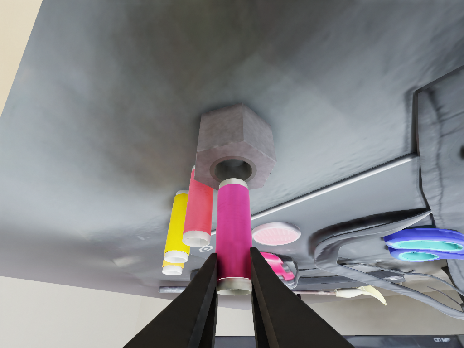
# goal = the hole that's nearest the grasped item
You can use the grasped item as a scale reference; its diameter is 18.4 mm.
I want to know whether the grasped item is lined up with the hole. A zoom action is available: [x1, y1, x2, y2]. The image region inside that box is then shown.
[140, 148, 340, 348]
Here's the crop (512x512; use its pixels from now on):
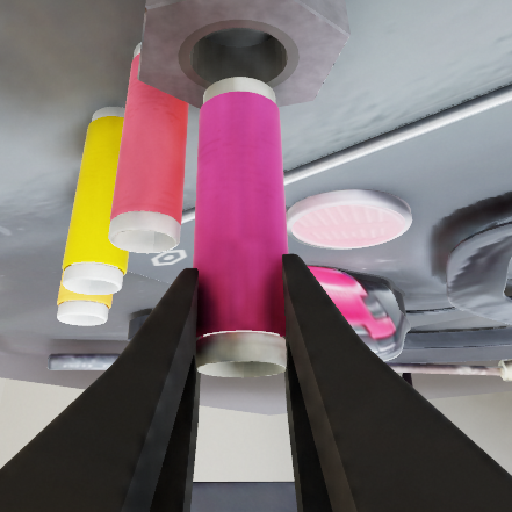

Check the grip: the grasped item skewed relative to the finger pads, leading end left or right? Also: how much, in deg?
0 deg

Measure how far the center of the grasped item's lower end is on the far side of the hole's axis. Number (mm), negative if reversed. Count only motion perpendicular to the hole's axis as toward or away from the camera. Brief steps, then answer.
Leading end at [239, 97], hole at [238, 60]
Gap along the axis ≈ 0.9 mm
Pushed straight in, it lands at [239, 93]
Its miss has a component of 33.7 px to the far side
Scale that way ≈ 2.6 px/mm
Offset = 33.7 / 2.6 = 13.0 mm
=> 13.0
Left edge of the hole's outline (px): [189, 60]
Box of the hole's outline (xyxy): [189, 27, 287, 88]
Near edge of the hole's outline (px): [238, 27]
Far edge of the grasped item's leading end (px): [239, 116]
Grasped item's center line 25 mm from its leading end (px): [240, 196]
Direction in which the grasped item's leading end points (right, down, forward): [0.00, -0.79, 0.61]
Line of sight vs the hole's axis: 52 deg
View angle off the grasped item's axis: 56 deg
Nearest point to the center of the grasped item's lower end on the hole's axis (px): [238, 63]
